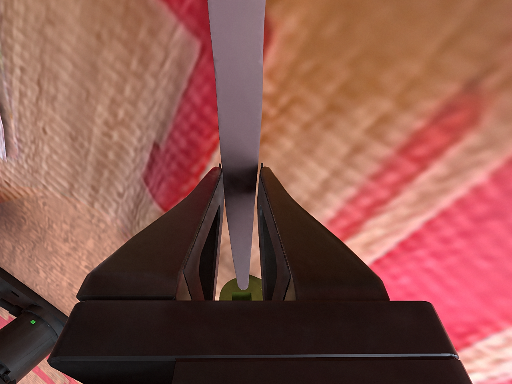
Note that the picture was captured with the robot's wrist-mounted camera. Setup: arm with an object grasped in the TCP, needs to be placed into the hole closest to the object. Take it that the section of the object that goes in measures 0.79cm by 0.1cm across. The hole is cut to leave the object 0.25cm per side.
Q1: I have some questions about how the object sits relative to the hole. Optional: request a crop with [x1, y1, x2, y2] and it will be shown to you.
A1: [200, 220, 300, 320]
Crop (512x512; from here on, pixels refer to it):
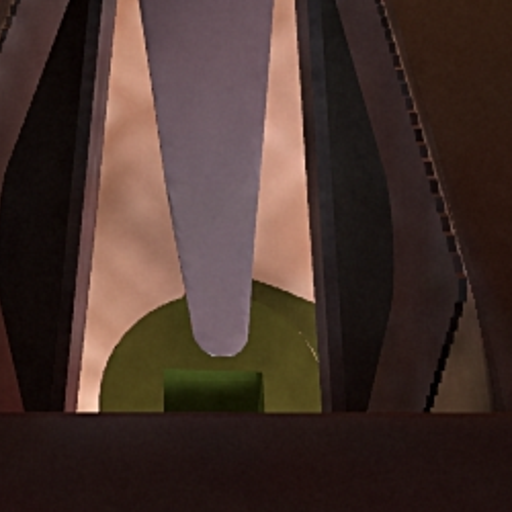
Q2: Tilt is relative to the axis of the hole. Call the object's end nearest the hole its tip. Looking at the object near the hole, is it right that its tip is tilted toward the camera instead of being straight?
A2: Yes
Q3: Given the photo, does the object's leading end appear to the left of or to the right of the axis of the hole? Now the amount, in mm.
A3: 0.5 mm right
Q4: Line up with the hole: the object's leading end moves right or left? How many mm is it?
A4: 0.5 mm left
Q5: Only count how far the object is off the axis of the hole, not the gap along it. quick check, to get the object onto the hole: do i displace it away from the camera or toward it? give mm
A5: toward the camera, 1.9 mm
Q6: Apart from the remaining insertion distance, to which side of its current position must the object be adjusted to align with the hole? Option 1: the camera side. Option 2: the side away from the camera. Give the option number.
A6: 1
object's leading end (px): [220, 355]
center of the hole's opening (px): [213, 393]
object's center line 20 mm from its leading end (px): [219, 243]
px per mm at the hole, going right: 8.0
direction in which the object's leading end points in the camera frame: [-0.02, 0.84, 0.54]
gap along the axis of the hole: 5.9 mm
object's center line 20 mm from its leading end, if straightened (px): [229, 263]
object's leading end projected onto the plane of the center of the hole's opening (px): [218, 379]
